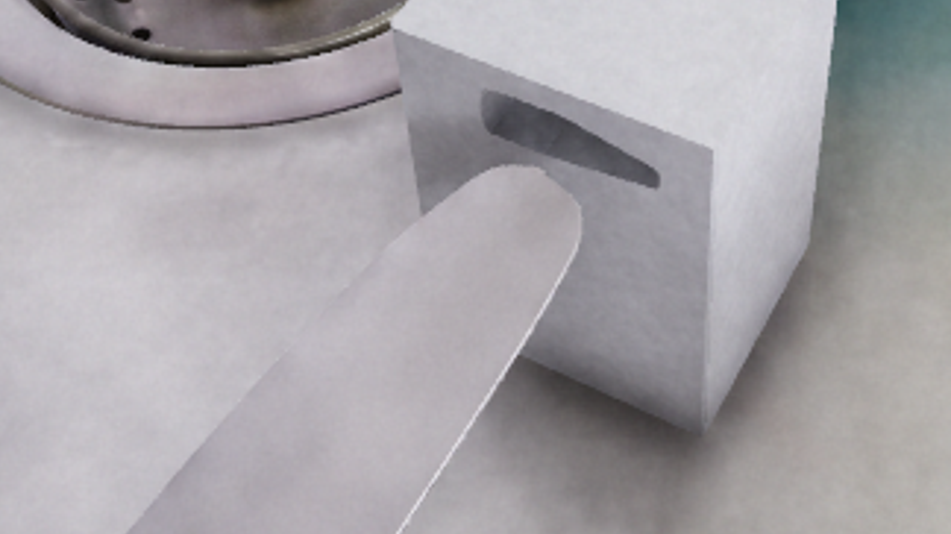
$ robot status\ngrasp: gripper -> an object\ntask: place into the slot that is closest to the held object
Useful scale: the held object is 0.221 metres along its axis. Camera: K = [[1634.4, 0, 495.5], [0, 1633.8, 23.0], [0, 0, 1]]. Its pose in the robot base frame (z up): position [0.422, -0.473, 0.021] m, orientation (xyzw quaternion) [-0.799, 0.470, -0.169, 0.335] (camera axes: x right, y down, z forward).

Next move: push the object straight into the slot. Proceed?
No. Move the object 4.8 mm farther from the camera. Then guide it straight in.

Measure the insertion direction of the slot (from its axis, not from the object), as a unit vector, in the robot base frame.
[1.00, 0.00, 0.00]

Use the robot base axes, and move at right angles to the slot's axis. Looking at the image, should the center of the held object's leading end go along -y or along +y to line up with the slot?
+y

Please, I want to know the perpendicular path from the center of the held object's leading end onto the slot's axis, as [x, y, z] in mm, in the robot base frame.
[0.0, 1.7, -4.5]

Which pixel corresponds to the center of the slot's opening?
(567,141)

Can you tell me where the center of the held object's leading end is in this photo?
(545,172)

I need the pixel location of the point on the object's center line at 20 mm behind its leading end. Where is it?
(429,334)

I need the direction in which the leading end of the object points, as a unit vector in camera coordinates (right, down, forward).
[0.51, -0.64, 0.58]

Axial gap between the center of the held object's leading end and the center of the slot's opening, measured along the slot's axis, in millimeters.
7.5 mm

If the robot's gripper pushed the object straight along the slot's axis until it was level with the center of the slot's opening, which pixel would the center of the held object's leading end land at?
(583,117)

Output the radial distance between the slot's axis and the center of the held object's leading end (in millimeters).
4.8
